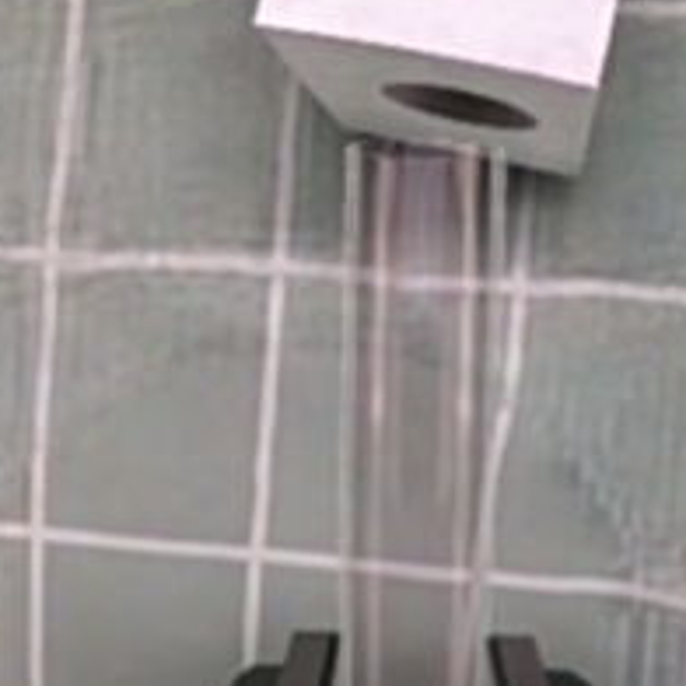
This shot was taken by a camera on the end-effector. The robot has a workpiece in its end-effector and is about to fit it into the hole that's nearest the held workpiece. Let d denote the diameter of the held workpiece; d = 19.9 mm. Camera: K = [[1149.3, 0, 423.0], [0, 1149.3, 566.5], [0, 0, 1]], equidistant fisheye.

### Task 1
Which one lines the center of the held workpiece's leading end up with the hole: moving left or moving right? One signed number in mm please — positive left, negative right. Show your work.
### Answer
Leading end at [426, 148], hole at [459, 106]
Gap along the axis ≈ 6.7 mm
Pushed straight in, it lands at [438, 98]
Its miss has a component of 22.6 px left
Scale that way ≈ 7.84 px/mm
Offset = 22.6 / 7.84 = 2.9 mm
So: -2.9
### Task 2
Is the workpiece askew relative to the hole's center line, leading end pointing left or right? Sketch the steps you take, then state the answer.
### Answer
Leading end at [426, 148]
50 mm back along its center line: [416, 536]
If it were straight, that would be at [341, 528]
The difference has a component of 75.1 px right
At about 7.71 px/mm, that's 75.1 / 7.71 = 9.7 mm
Its back end leans asin(9.7 / 50) = 11° that way, so its leading end points left
So: left
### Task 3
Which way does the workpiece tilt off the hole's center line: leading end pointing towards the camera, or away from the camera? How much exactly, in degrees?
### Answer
towards, 1 degree
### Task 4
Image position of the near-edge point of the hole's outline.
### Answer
[464, 90]
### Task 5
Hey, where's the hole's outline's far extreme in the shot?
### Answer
[455, 121]
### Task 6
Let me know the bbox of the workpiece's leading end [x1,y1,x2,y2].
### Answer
[347, 136, 505, 159]
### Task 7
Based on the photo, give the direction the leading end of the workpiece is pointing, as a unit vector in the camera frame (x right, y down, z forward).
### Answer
[0.03, -0.98, -0.22]
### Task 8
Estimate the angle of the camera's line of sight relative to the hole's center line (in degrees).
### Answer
78 degrees
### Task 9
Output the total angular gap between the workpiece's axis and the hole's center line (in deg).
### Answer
11 degrees
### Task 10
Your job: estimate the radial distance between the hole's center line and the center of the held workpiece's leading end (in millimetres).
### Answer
3.6 mm
